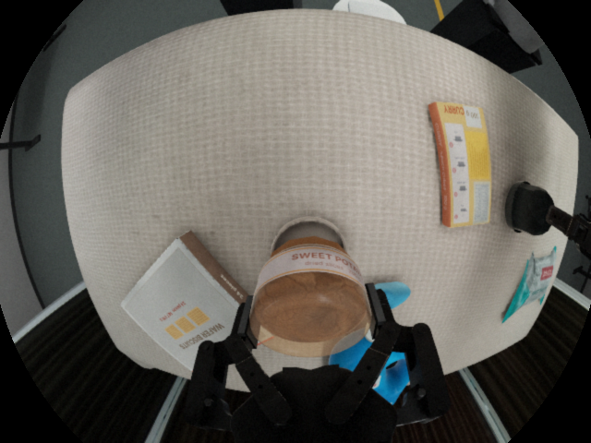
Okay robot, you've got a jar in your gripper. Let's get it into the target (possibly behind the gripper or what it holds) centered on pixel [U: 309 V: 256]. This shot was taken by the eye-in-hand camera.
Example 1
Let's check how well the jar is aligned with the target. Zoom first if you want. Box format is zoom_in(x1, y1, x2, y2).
zoom_in(210, 150, 430, 370)
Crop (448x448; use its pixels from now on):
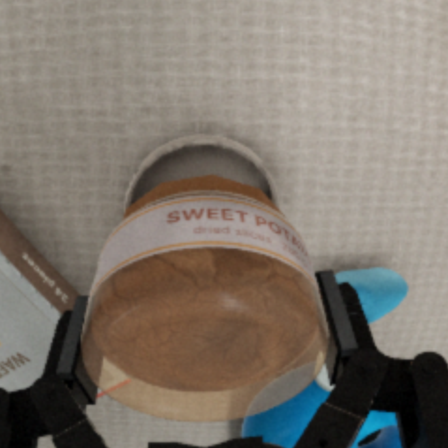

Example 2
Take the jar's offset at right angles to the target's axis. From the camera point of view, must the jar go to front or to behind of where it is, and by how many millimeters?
To behind, 3.3 mm

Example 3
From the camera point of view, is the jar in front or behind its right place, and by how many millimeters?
In front, 3.3 mm

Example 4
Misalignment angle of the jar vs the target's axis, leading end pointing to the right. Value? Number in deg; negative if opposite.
1

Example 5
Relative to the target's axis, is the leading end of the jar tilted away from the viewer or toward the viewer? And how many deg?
13 degrees toward

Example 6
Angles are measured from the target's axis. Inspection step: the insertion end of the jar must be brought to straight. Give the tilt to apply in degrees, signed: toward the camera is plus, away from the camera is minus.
-13°
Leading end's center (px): (203, 249)
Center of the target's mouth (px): (202, 216)
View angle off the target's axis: 24 degrees
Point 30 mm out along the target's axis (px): (203, 243)
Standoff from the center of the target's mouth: 42.0 mm
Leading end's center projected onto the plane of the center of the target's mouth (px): (201, 211)
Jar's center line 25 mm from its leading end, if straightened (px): (204, 281)
